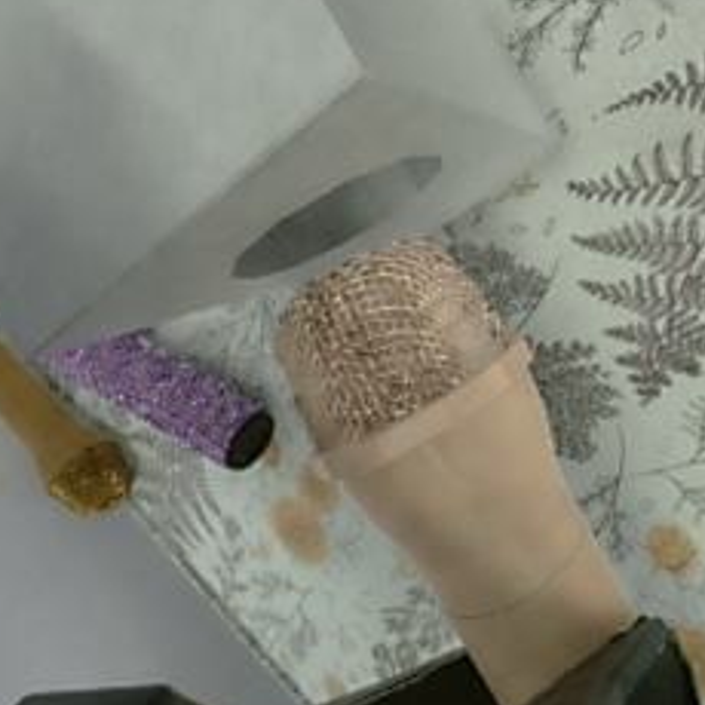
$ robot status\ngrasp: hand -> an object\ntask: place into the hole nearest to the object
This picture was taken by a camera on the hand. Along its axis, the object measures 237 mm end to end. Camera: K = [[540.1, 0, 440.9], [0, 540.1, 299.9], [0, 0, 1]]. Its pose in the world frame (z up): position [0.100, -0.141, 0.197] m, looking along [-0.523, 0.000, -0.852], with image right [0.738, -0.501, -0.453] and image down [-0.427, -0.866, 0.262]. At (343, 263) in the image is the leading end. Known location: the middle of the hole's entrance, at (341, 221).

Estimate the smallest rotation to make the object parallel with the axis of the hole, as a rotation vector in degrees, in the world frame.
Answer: [0, 0, 1]
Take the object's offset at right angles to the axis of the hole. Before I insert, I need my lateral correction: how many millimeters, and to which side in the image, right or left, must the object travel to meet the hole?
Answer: 4 mm, right
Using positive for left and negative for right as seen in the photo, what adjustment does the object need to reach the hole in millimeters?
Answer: -4 mm
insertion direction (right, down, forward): [-0.50, -0.87, 0.00]
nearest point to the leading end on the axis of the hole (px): (362, 256)
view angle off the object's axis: 82°
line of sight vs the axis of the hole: 78°
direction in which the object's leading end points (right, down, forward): [-0.50, -0.87, -0.01]
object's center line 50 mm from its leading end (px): (459, 466)
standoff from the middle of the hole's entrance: 9 mm
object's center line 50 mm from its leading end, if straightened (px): (460, 466)
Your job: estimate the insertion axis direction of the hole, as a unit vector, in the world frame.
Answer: [0.00, 1.00, 0.00]
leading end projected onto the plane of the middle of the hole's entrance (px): (322, 226)
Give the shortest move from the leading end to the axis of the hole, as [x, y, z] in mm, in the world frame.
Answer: [0.9, 0.0, -6.0]
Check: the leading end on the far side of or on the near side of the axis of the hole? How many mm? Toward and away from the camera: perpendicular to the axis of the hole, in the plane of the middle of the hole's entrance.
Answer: Unclear from this view: somewhere between 6 mm to the near side and 7 mm to the far side. I'd look again from closer, or from another side.
